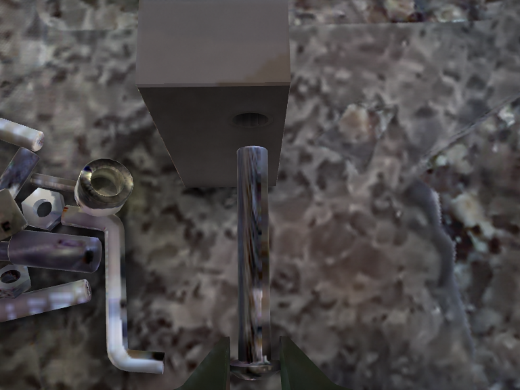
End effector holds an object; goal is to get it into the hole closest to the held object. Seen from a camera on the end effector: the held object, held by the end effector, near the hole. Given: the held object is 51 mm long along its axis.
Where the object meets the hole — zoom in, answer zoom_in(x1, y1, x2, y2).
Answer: zoom_in(120, 50, 370, 300)
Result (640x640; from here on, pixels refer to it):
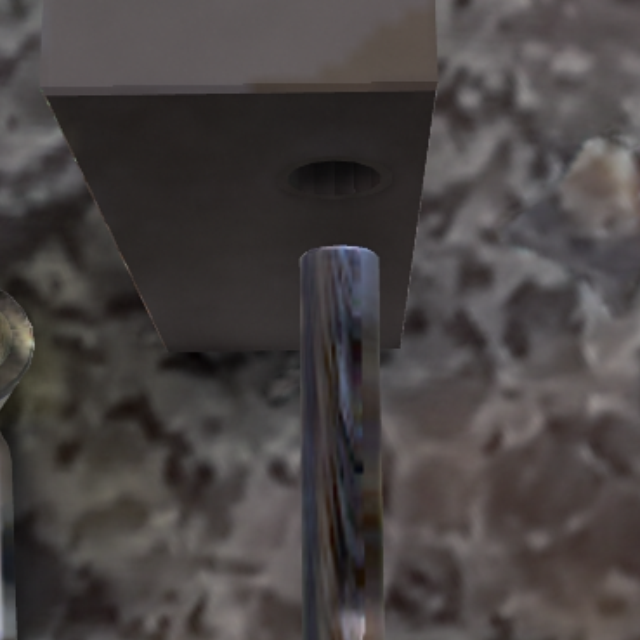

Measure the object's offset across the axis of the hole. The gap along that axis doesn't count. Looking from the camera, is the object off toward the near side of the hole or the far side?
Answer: Far side

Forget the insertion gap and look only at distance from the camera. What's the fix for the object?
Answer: Move it toward the camera.

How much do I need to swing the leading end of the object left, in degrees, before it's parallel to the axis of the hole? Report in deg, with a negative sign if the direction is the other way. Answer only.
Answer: 0.3

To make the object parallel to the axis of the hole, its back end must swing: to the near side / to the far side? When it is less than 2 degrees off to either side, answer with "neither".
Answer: Near side

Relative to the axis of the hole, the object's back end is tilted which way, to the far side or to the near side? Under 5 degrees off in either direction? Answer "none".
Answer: Far side
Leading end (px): (339, 253)
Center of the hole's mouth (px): (334, 179)
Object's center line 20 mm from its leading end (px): (341, 477)
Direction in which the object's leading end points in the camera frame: [-0.01, -0.99, 0.15]
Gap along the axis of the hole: 6 mm
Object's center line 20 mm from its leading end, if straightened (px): (342, 474)
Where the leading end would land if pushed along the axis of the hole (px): (338, 189)
